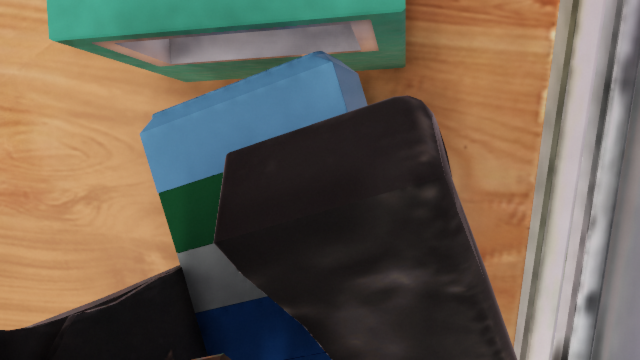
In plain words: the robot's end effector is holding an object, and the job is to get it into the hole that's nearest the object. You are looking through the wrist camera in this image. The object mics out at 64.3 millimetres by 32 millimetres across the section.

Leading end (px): (247, 88)
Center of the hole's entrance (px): (246, 46)
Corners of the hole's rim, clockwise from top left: (113, 43), (350, 23), (361, 50), (170, 64)
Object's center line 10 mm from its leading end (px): (257, 118)
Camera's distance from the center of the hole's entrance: 16.3 cm
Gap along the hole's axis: 12.0 mm
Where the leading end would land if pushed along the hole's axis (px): (246, 49)

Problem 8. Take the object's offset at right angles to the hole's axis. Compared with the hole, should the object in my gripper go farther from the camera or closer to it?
It should go closer to the camera.

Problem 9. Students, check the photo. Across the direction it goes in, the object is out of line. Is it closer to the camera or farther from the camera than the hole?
Farther

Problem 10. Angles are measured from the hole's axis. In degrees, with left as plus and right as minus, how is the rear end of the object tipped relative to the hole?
-14°

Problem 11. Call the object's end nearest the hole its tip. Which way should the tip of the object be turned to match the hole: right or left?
Right

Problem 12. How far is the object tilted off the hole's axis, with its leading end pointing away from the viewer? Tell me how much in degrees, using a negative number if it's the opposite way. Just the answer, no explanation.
4

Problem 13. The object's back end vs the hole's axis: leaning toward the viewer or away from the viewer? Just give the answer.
Toward

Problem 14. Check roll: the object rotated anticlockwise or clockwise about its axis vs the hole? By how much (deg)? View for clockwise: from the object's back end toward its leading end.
Anticlockwise, 8 deg

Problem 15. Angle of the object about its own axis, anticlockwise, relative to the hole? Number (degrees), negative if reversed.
8
